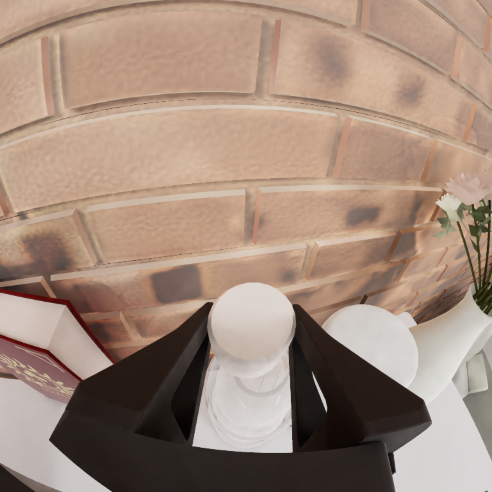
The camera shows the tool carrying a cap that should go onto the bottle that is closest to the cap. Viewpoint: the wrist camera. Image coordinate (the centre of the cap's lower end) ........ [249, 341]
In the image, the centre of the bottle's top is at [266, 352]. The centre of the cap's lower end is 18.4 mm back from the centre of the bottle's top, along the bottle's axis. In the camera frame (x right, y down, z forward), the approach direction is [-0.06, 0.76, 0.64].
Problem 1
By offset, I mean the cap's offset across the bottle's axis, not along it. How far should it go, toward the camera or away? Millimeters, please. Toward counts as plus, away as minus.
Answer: -5.2 mm

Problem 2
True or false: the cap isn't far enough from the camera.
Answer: True

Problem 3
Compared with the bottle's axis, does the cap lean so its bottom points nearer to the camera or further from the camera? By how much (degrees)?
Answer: 10 degrees further

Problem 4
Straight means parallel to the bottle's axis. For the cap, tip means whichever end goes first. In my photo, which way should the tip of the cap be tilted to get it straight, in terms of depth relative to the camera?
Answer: Toward the camera
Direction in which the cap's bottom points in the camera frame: [-0.03, 0.64, 0.77]
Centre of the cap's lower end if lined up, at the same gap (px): [271, 337]
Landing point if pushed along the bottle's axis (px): [246, 356]
